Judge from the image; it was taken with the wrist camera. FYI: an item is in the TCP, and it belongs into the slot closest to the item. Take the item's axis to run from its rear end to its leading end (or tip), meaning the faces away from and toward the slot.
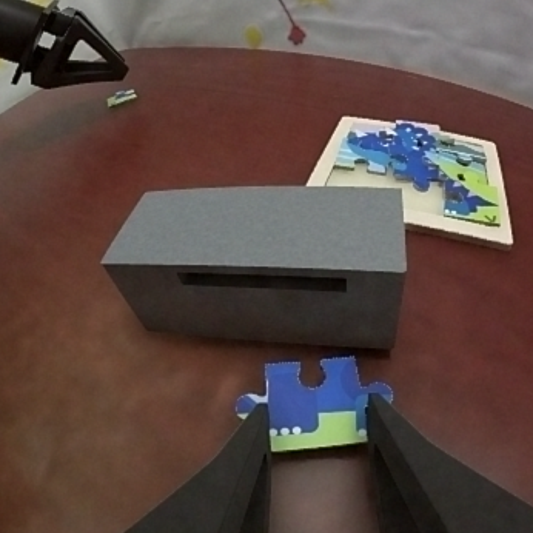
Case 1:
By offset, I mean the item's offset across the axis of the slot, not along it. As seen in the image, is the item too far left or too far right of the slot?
Too far right
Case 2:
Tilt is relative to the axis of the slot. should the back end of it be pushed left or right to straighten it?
left
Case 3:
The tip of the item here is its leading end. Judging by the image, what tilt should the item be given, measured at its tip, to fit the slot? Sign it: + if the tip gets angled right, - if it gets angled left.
14°
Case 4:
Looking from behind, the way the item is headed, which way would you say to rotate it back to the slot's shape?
Counterclockwise.
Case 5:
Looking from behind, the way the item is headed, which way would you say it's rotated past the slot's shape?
Clockwise.
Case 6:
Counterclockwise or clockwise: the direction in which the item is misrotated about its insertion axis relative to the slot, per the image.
clockwise
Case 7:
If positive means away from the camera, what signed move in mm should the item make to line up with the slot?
-21.7 mm
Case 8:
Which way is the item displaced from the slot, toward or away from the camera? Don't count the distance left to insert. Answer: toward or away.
away
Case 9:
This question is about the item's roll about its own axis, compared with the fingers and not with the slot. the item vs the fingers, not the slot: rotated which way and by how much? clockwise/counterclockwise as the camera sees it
clockwise, 2°
